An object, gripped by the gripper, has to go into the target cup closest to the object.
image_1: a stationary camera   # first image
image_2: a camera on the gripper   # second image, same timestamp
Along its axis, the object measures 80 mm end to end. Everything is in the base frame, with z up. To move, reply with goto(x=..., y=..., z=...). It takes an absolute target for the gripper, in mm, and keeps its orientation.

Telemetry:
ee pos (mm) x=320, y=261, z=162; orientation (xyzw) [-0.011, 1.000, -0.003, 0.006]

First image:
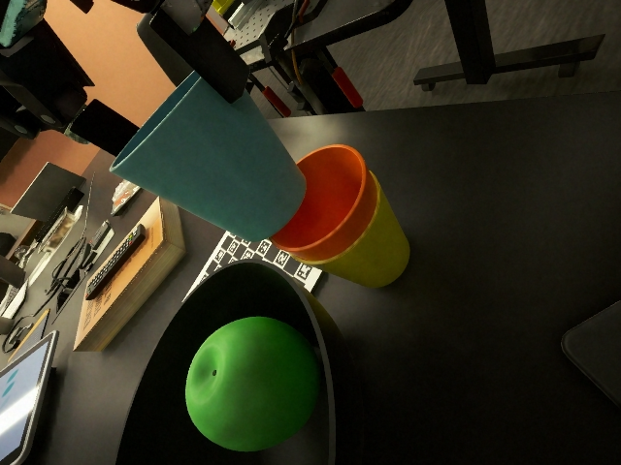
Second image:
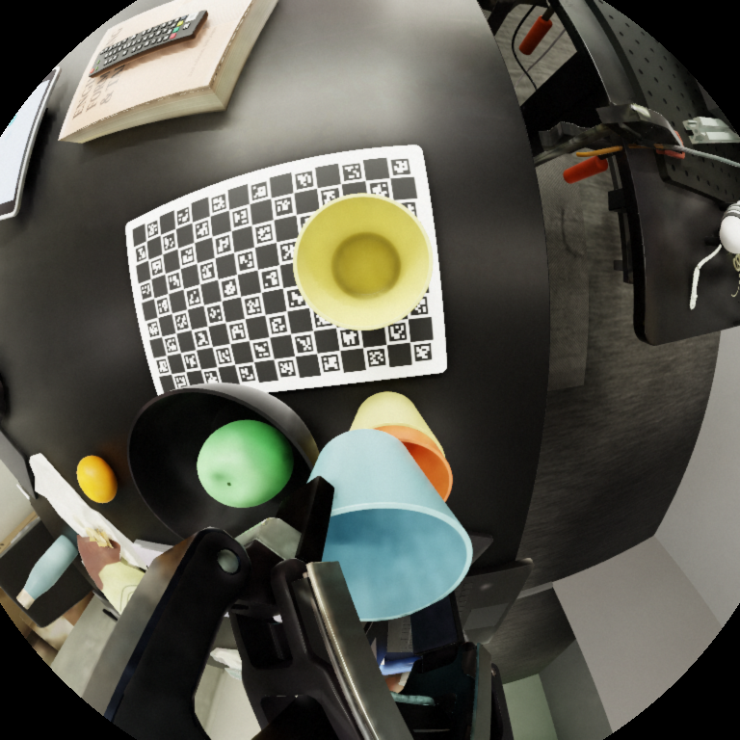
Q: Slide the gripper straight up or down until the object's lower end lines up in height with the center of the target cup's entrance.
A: goto(x=320, y=261, z=157)
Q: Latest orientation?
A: [-0.011, 1.000, -0.003, 0.006]
